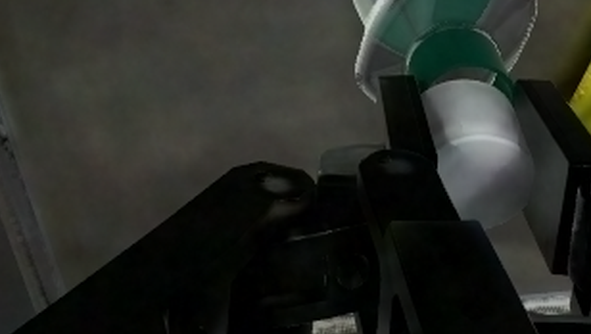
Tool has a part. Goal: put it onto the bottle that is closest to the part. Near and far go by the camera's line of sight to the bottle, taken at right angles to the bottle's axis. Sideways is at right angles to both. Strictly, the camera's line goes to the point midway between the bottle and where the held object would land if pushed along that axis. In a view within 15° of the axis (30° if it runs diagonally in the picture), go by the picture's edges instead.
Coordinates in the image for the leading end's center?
(457, 127)

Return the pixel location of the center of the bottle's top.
(466, 107)

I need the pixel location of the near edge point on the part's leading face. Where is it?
(442, 82)

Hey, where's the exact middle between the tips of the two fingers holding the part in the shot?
(456, 130)

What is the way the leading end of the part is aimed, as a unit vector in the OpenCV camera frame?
[0.00, -0.54, 0.84]

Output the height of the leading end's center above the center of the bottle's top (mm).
1.0

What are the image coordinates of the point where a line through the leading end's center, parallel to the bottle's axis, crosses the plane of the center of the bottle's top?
(457, 124)

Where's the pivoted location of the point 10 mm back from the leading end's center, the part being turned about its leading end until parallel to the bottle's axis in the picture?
(466, 154)

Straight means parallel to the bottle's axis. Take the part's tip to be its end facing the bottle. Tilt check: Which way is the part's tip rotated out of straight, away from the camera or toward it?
The tip is rotated 5° toward the camera.

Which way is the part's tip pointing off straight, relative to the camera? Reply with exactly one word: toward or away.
toward

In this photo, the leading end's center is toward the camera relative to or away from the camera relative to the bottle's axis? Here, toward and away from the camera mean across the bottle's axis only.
Away
